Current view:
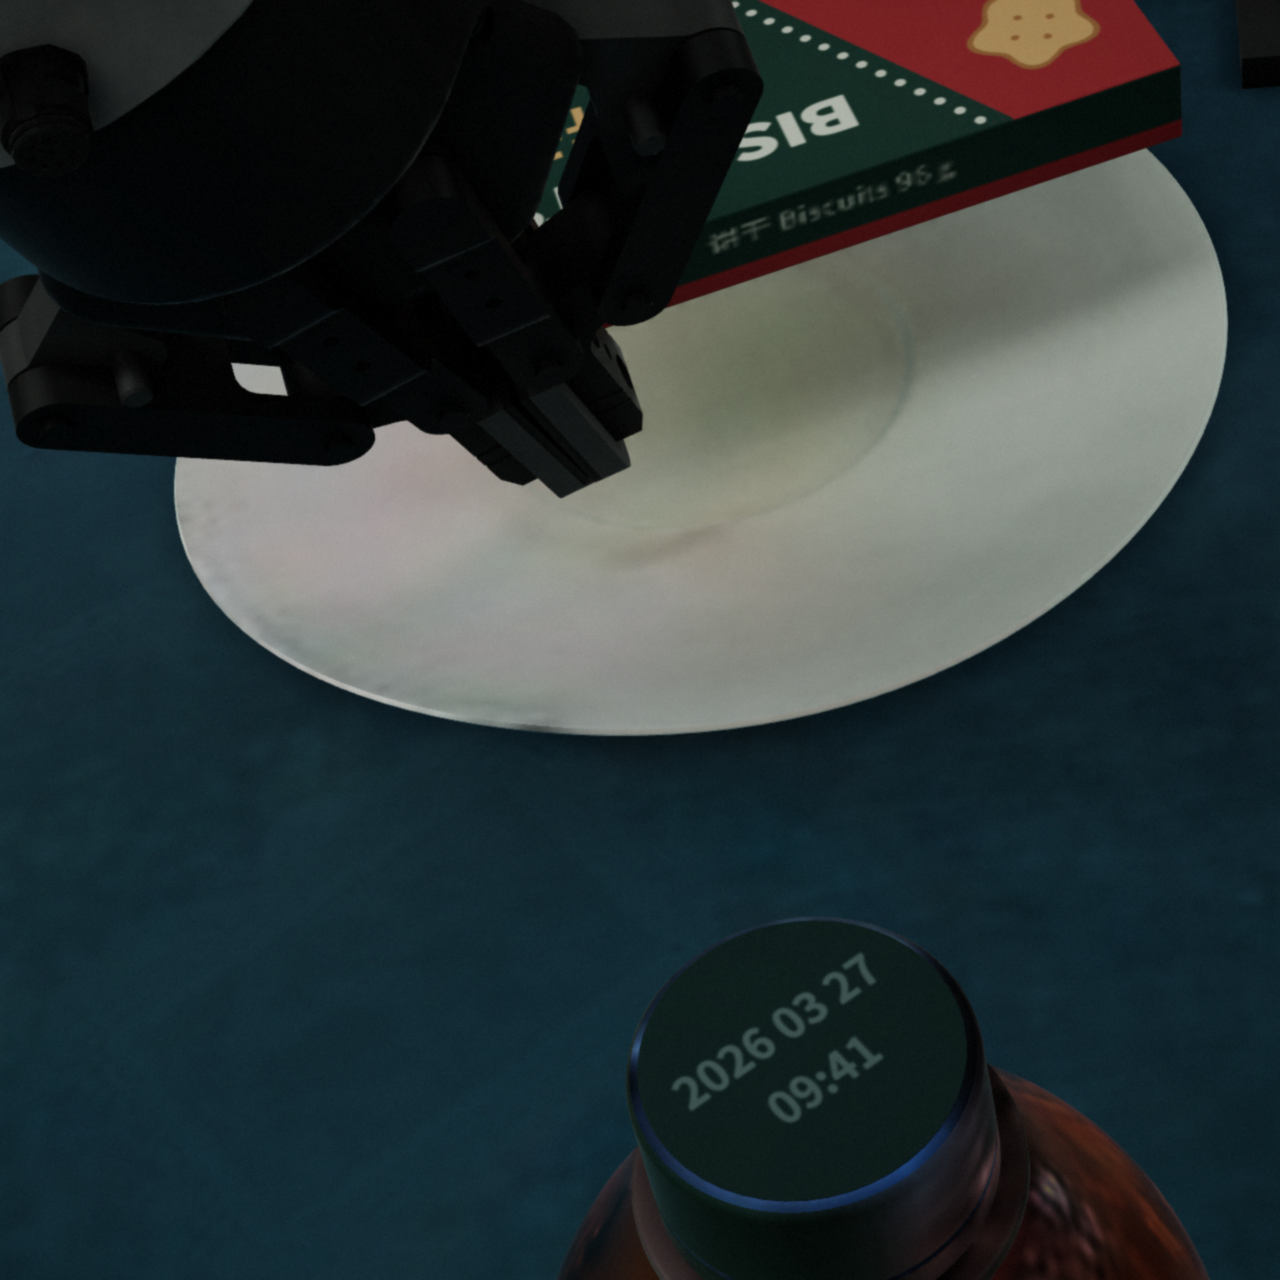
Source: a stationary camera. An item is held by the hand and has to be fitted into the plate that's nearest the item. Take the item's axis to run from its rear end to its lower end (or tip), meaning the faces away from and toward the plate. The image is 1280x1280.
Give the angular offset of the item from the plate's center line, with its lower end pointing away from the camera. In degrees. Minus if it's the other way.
1

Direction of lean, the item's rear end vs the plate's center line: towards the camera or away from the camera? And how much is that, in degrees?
Towards, 1°

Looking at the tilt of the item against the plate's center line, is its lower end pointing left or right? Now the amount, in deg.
0°

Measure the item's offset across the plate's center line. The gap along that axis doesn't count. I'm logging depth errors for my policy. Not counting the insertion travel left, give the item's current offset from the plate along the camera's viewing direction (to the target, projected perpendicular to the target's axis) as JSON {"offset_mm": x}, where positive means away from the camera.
{"offset_mm": 19}

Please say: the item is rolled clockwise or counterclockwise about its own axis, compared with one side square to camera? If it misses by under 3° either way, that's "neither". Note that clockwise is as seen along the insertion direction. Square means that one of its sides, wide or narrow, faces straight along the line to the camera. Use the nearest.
Counterclockwise
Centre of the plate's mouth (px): (681,341)
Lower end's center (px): (765,122)
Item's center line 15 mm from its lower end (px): (754,60)
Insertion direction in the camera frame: [0.18, 0.67, 0.72]
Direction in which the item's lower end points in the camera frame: [0.17, 0.67, 0.73]
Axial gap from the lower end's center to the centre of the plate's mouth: 35 mm
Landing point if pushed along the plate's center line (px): (789,259)
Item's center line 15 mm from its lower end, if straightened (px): (754,59)
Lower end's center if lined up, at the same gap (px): (651,204)
